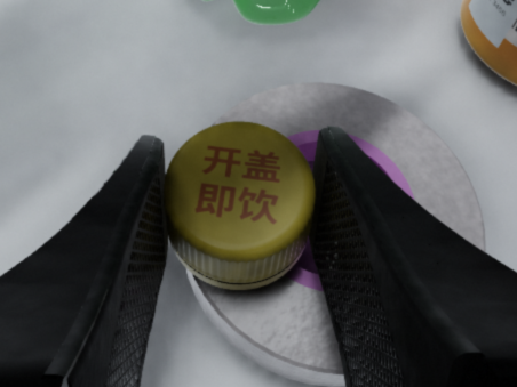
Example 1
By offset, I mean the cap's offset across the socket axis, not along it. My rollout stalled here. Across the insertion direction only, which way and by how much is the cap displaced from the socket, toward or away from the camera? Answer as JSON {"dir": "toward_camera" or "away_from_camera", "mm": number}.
{"dir": "toward_camera", "mm": 10.3}

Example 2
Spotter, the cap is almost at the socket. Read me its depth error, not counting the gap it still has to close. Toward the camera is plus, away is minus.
+10.3 mm

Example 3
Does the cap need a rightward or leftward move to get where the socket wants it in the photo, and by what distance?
Rightward, 19.0 mm

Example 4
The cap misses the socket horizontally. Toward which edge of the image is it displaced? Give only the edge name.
left

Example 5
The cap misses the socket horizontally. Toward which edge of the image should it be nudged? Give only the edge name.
right
